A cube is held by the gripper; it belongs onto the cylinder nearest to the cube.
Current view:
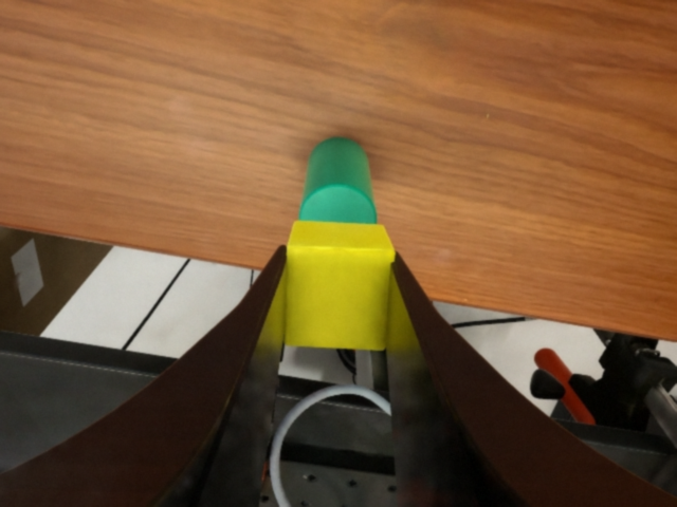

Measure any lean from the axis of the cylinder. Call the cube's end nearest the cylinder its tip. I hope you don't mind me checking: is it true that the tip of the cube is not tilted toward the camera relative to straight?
Yes

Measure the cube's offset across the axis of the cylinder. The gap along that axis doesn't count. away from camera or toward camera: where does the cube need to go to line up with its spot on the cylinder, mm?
toward camera, 2 mm
